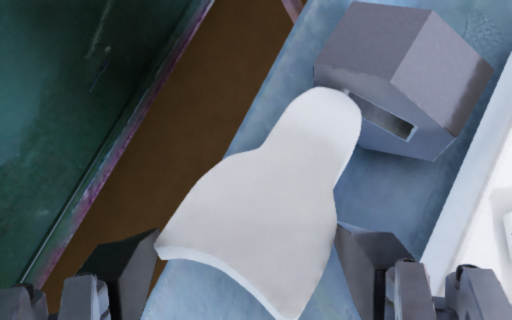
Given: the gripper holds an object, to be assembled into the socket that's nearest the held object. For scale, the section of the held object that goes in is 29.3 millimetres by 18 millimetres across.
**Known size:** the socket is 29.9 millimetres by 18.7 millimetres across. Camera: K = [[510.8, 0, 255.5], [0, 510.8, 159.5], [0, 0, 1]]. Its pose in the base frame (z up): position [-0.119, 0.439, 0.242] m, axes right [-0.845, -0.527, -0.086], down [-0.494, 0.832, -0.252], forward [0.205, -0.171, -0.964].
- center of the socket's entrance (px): (376, 115)
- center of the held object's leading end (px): (339, 102)
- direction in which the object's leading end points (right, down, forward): [0.53, -0.77, 0.35]
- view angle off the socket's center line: 69.1°
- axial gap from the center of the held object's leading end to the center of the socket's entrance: 2.8 mm
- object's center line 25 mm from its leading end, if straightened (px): (307, 154)
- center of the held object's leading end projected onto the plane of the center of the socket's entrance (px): (342, 97)

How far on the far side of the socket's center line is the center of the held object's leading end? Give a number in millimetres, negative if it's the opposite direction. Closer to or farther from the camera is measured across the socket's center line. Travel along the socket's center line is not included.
0.8

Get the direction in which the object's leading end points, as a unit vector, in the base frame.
[0.01, -0.98, -0.19]

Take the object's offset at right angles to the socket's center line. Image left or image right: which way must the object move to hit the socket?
Image right

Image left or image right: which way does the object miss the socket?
Image left

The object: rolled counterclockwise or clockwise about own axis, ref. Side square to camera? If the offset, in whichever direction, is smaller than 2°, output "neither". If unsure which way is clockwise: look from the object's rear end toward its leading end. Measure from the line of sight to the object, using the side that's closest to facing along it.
counterclockwise

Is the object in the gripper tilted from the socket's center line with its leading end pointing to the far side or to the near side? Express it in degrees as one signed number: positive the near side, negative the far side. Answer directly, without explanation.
-11.1

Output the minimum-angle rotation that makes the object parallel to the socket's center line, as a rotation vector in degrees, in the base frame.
[-11, 0, 0]

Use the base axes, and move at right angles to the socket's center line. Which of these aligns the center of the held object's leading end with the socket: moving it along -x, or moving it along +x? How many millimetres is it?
15.1 mm -x

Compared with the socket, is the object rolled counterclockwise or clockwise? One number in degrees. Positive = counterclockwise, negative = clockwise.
1.2
